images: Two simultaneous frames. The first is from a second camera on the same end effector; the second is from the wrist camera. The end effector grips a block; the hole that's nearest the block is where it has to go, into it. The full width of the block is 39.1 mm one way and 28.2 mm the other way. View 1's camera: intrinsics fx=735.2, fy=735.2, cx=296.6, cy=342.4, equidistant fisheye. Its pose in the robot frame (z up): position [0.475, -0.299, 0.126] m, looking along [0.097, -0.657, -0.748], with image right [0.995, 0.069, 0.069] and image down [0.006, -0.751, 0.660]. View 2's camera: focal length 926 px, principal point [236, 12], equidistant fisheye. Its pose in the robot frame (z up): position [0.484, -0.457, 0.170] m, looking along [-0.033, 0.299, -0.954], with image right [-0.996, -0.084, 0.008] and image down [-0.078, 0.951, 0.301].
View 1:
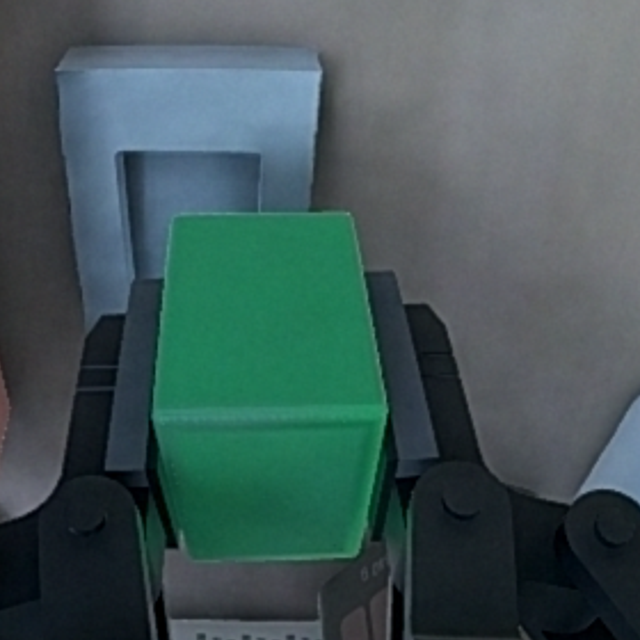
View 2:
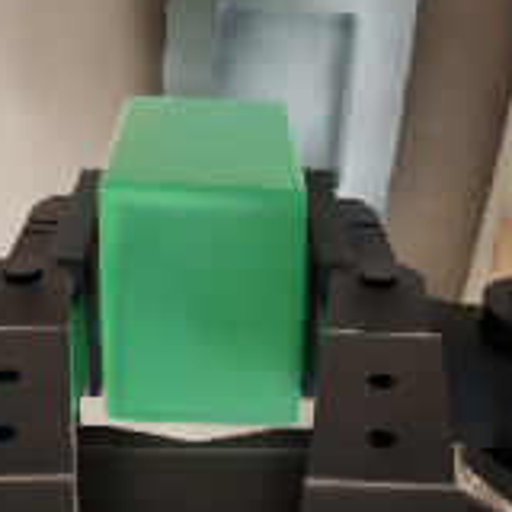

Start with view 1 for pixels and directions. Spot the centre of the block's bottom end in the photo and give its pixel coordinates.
[262, 300]
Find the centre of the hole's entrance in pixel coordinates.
[189, 235]
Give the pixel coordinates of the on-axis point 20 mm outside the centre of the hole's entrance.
[184, 293]
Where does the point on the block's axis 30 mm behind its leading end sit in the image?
[268, 443]
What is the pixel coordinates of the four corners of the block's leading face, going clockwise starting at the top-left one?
[170, 211], [352, 207], [337, 372], [190, 376]
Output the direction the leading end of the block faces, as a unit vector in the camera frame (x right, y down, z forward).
[-0.06, -0.73, 0.68]
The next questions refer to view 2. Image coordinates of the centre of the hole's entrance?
[281, 100]
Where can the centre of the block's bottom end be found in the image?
[206, 201]
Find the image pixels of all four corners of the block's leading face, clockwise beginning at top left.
[126, 93], [292, 97], [280, 299], [127, 295]
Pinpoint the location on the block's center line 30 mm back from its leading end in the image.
[204, 283]
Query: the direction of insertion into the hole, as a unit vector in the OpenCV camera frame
[-0.01, -0.30, 0.95]
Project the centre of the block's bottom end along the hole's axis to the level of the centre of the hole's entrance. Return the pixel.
[209, 127]
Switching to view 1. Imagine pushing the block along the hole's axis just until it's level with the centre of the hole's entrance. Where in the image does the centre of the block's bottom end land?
[257, 206]
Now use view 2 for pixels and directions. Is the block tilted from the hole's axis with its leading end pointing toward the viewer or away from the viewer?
away
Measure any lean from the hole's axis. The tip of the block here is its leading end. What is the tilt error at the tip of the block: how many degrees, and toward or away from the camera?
5° away from the camera
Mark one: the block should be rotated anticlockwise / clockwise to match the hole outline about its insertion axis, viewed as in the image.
clockwise
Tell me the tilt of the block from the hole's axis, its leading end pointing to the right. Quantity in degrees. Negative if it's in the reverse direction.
-1
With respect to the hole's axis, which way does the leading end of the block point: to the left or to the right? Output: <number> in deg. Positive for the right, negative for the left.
-1
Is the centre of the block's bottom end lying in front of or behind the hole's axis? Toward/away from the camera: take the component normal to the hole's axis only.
behind
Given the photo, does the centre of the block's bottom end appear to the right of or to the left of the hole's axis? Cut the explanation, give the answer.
left
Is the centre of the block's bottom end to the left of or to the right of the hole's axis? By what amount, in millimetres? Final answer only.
left, 15.0 mm
